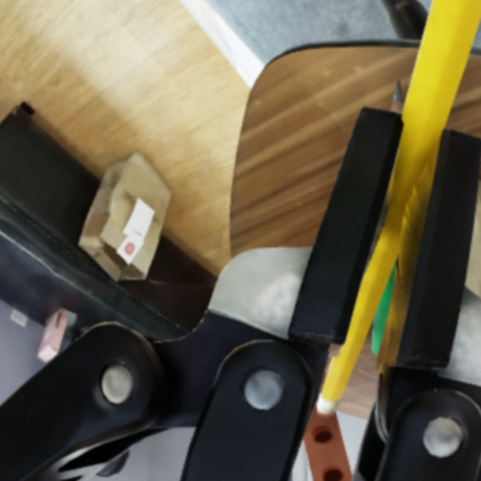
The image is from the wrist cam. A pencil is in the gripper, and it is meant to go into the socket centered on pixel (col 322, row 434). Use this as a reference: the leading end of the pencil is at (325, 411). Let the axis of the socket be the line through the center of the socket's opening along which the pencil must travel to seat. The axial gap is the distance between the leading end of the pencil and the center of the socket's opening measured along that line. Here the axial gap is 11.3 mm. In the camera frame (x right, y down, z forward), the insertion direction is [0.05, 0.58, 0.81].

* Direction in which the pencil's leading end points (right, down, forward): [-0.14, 0.64, 0.75]
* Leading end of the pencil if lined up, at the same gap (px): (319, 427)
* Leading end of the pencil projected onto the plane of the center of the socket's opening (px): (327, 418)
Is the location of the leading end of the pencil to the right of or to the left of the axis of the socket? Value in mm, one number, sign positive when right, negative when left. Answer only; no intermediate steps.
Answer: 2.0
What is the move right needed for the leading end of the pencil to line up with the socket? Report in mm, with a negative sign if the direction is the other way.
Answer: -2.0
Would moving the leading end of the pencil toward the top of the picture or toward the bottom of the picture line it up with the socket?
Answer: Down
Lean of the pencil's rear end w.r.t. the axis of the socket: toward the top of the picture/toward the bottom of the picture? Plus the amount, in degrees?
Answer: 5 degrees up
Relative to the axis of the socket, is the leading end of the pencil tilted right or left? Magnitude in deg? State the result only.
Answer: 11 degrees left
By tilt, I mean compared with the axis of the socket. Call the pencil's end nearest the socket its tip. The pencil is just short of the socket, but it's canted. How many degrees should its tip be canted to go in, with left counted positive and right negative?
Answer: -11°
